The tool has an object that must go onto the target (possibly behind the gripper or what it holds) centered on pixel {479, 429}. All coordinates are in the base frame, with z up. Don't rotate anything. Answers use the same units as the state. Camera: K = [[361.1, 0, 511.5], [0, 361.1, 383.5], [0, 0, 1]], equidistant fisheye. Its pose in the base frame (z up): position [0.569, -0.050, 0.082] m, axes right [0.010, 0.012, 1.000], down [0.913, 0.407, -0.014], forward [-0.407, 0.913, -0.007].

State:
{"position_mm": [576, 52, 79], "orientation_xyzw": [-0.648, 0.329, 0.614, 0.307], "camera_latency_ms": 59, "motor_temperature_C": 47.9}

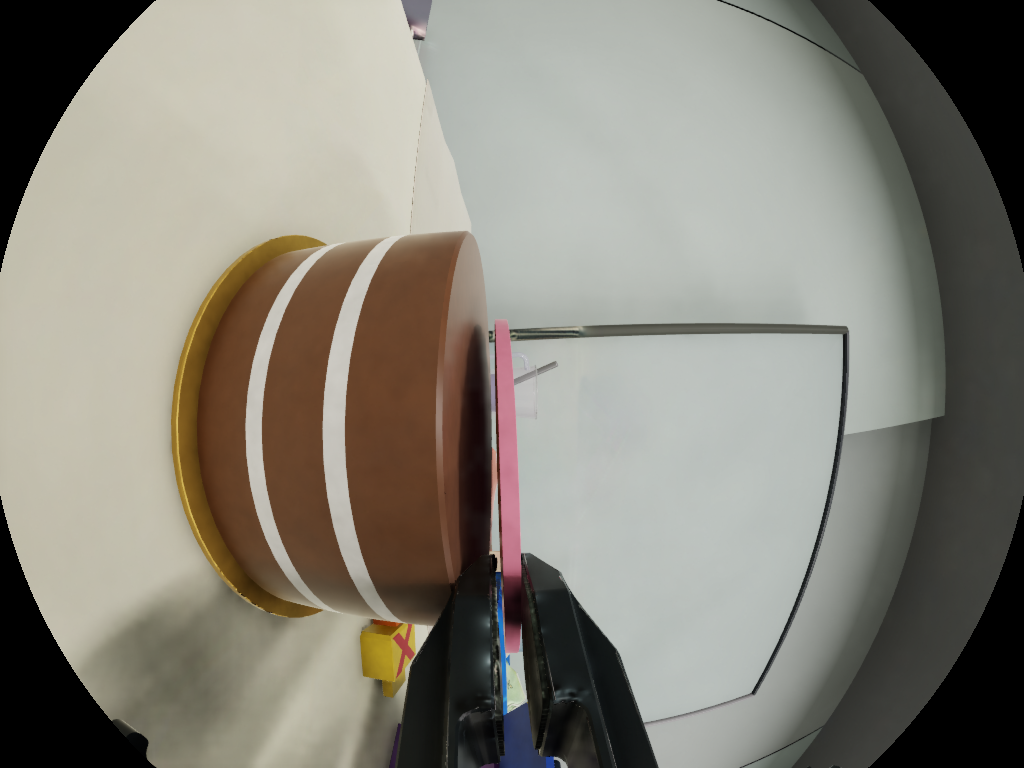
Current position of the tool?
[576, 52, 79]
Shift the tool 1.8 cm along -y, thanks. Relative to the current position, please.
[0, -18, 0]
